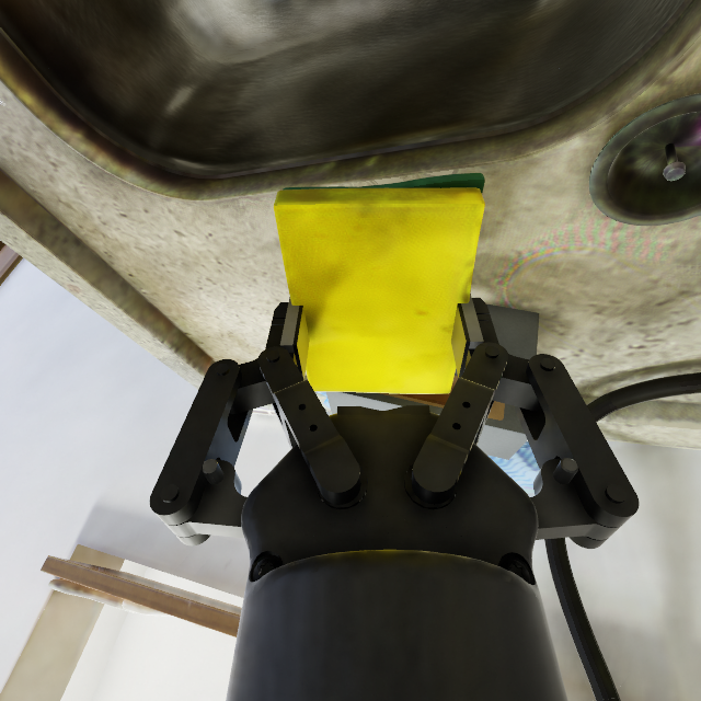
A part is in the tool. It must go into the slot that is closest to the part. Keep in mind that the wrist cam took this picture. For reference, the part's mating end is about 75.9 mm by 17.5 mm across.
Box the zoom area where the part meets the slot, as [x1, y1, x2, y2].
[200, 140, 540, 480]
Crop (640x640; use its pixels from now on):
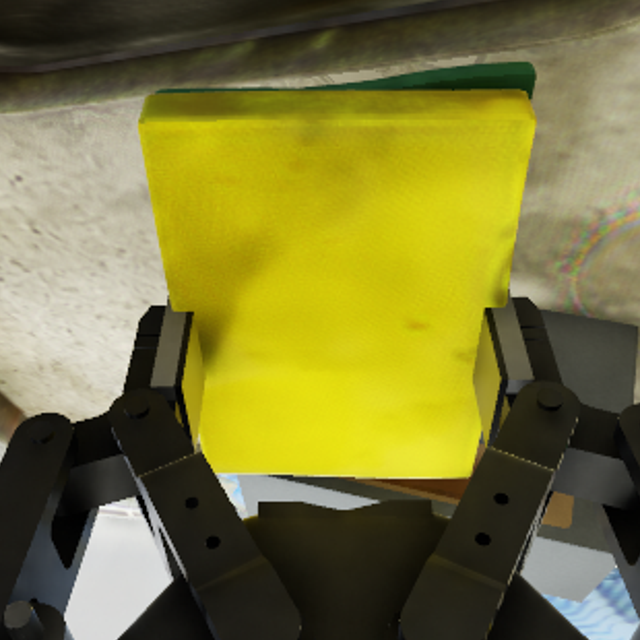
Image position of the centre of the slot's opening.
(418, 464)
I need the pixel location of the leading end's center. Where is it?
(336, 457)
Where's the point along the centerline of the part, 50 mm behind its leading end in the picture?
(336, 329)
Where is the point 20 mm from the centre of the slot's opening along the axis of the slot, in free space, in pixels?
(424, 434)
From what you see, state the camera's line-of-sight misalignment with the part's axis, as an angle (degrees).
38.6°
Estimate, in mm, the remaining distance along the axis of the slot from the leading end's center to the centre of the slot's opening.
16.7 mm
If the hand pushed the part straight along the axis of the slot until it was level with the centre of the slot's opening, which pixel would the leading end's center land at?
(336, 481)
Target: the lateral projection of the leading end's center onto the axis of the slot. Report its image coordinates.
(423, 439)
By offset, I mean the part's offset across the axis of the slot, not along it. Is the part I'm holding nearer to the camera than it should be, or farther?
It's nearer than it should be.
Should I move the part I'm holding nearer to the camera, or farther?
I should move it farther.
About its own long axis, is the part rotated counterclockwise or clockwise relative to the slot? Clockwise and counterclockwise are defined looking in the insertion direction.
Counterclockwise
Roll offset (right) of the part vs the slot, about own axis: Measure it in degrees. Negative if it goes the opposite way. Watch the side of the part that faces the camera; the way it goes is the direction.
+13.3
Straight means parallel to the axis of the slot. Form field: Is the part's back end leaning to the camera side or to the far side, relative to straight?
The back end leans 12.8° to the far side.
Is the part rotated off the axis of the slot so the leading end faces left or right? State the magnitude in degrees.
Right, 1.1°
